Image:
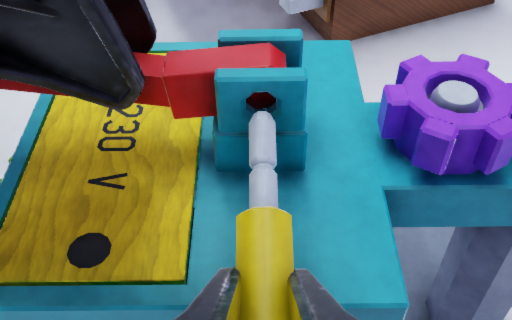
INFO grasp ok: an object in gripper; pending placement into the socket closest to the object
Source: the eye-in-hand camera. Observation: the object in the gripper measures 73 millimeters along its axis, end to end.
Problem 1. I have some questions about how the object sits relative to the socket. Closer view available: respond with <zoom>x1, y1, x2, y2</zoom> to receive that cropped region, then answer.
<zoom>190, 80, 320, 210</zoom>
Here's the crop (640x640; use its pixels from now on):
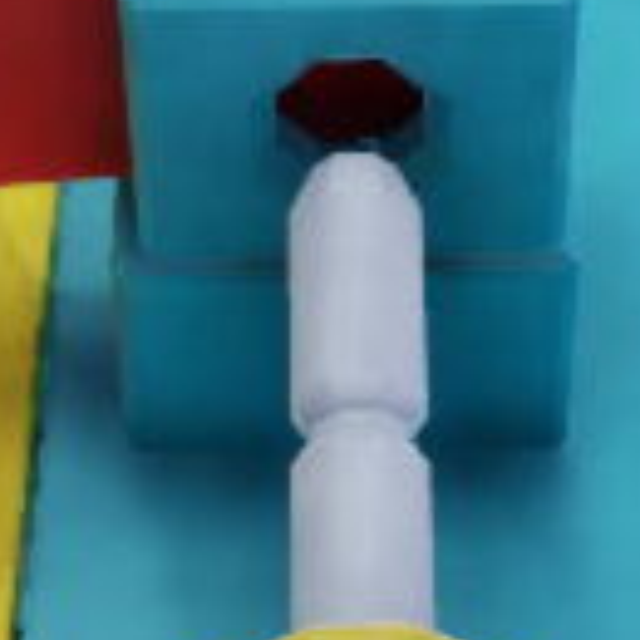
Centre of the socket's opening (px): (351, 132)
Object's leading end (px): (354, 171)
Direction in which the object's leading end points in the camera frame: [-0.01, -0.88, 0.48]
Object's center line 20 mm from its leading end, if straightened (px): (352, 402)
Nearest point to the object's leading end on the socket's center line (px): (351, 170)
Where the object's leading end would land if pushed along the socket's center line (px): (354, 134)

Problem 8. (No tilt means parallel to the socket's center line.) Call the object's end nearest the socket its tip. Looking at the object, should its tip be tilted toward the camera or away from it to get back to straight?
away

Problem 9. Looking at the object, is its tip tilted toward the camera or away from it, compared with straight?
toward
